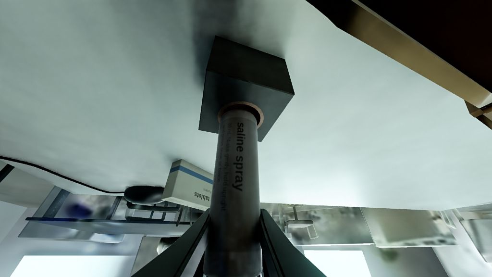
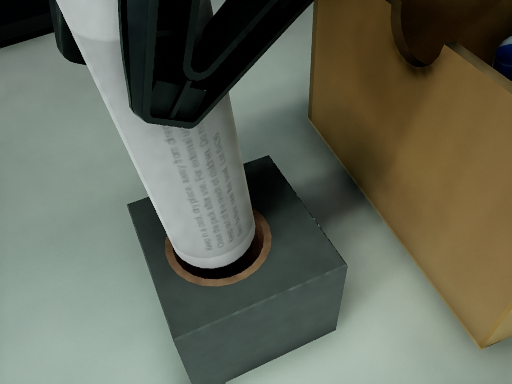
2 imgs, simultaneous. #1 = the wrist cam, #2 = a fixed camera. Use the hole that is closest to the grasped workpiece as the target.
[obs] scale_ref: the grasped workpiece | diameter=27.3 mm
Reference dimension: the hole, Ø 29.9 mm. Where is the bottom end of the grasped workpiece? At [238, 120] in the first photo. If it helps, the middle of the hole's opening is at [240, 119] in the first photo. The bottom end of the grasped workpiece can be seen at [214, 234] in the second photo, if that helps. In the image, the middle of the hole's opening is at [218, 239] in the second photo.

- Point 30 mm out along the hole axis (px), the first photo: [239, 153]
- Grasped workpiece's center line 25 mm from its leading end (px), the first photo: [237, 149]
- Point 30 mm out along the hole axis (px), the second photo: [206, 175]
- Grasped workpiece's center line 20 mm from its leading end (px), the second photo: [202, 196]
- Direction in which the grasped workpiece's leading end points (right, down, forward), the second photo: [0.11, 0.63, 0.77]
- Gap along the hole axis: 0.0012 m
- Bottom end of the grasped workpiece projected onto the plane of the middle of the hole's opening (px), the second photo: [215, 236]
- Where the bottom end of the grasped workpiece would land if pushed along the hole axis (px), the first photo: [238, 119]
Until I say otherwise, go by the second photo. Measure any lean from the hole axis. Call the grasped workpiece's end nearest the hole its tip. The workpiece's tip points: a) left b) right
b
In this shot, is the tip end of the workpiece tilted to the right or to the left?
It's tilted to the right.
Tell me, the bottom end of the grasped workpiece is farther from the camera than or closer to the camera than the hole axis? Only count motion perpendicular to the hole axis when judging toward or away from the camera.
Farther
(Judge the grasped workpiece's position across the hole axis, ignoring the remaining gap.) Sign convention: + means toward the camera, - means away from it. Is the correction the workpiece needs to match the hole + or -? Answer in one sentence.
The correction is +.
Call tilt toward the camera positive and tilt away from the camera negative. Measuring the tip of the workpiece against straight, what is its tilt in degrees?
-2°
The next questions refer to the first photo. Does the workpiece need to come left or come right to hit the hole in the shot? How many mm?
Right, 1.6 mm
